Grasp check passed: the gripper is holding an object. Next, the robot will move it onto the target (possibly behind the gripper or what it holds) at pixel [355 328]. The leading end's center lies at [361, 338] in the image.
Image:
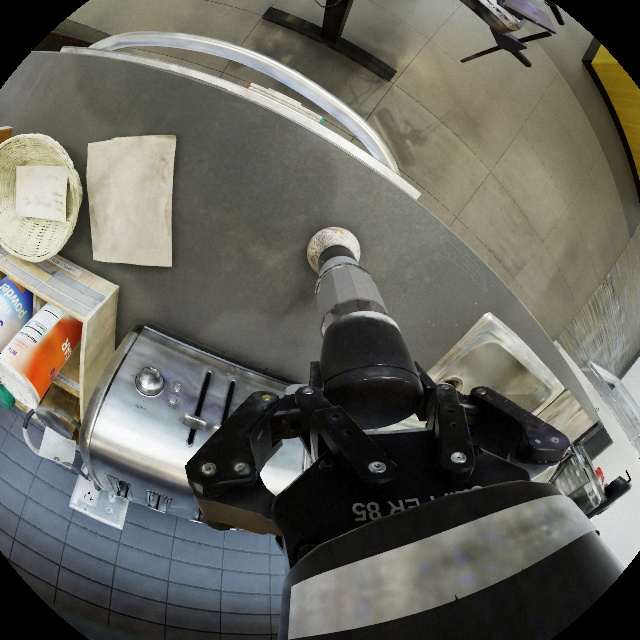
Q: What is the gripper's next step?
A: Tilt the object's rear end 6° right and 6° towards the camera, pivoting on its leading end. Move the object 2.0 mm left. Then guide it straight on.
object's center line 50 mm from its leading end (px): [369, 407]
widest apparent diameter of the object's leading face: 77 px
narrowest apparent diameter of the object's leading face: 52 px
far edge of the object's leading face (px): [367, 361]
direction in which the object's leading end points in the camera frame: [0.01, -0.69, 0.72]
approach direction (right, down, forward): [-0.06, -0.58, 0.81]
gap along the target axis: 12.2 mm
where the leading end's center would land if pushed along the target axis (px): [358, 327]
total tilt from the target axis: 9°
